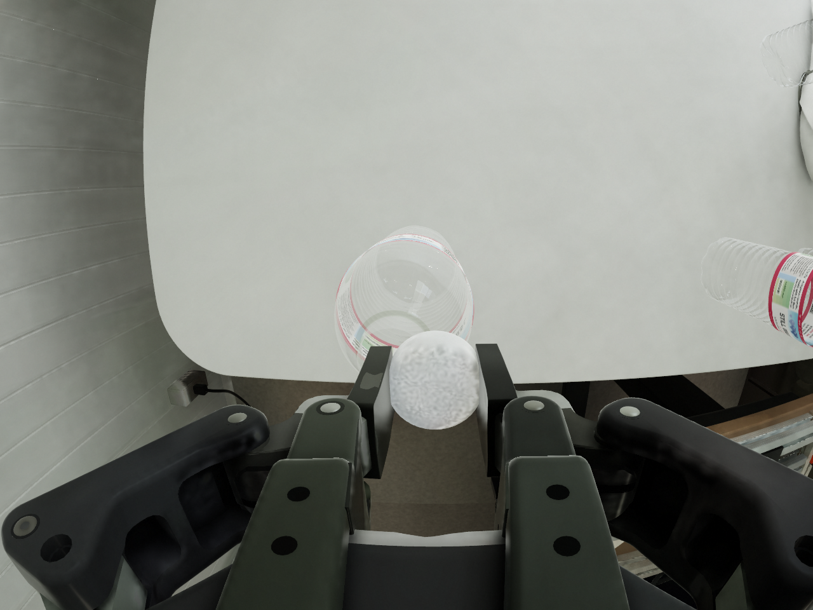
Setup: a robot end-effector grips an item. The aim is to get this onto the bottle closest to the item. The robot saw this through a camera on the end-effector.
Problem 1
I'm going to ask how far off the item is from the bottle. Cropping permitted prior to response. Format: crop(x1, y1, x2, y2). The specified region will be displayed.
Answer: crop(330, 260, 560, 490)
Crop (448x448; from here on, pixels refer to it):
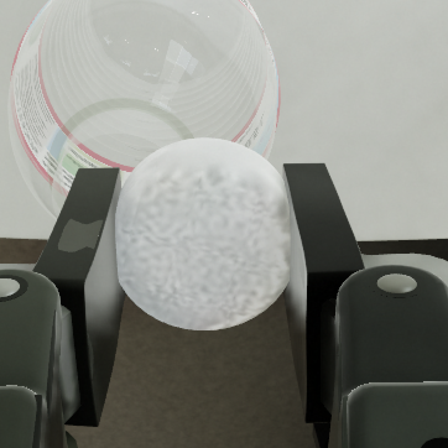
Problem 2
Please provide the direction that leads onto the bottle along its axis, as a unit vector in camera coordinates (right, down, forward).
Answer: [0.06, -0.27, 0.96]
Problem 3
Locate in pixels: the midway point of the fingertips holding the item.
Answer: [204, 228]
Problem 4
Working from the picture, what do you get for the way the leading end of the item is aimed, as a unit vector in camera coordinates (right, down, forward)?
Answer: [0.08, -0.24, 0.97]
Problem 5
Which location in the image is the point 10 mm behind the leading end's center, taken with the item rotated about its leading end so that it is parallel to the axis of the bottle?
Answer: [205, 251]
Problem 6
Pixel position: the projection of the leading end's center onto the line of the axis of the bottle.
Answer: [117, 207]
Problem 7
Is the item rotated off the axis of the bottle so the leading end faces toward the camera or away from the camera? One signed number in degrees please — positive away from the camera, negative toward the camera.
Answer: 1
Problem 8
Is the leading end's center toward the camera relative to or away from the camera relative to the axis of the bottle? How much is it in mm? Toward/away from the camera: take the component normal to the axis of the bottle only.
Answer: 0.9 mm away
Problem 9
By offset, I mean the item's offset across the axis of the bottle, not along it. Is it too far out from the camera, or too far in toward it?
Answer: Too far out from the camera, 0.9 mm.
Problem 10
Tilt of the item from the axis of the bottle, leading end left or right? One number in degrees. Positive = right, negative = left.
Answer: 1
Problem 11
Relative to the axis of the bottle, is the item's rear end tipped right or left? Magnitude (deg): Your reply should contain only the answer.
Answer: 1 degree left
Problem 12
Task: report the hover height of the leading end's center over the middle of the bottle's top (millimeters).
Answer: 3.5
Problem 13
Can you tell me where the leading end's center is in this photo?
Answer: [204, 221]
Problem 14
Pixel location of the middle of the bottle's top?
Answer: [119, 198]
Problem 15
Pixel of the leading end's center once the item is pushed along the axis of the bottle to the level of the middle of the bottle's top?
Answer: [204, 212]
